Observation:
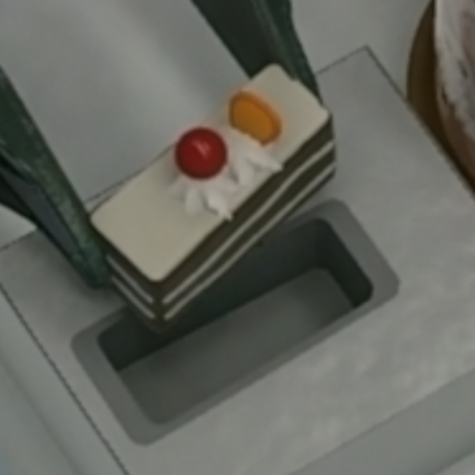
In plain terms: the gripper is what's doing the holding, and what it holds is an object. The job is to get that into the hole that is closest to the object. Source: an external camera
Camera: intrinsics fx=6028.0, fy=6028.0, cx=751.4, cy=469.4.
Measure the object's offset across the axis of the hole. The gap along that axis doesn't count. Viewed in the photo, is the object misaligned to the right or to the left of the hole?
Left

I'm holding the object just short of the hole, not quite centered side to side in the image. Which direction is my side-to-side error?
Leftward.

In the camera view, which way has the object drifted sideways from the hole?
To the left

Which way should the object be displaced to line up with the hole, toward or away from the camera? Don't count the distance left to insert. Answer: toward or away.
toward

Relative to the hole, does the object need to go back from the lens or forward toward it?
Forward toward the lens, 23.8 mm.

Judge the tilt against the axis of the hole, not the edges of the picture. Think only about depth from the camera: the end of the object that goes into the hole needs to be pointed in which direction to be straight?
Toward the camera

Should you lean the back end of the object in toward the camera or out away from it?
away

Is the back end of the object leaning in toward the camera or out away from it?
toward

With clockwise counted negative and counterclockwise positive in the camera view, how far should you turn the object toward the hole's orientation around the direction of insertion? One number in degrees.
-12°
